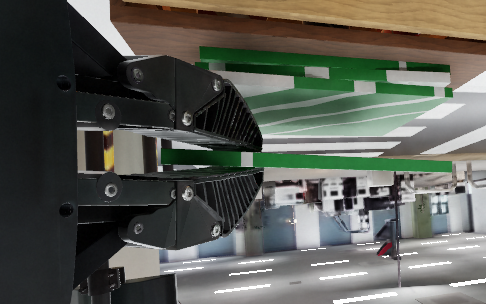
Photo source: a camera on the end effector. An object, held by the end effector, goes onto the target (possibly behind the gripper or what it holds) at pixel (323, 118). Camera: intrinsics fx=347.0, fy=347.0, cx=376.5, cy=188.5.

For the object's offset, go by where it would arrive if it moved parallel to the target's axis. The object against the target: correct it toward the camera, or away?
away
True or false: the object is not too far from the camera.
True
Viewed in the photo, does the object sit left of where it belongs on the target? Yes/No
Yes
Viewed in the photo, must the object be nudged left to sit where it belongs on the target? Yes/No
No
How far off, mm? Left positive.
13.4 mm
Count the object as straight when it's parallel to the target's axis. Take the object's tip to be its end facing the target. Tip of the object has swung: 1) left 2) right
2
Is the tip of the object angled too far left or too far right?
Too far right
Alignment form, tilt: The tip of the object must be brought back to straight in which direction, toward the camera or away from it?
The tip must be brought back 8° away from the camera.
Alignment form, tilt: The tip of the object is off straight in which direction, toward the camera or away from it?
The tip is off straight by 8° toward the camera.
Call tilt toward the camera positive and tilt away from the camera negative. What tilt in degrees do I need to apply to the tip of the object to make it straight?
-8°
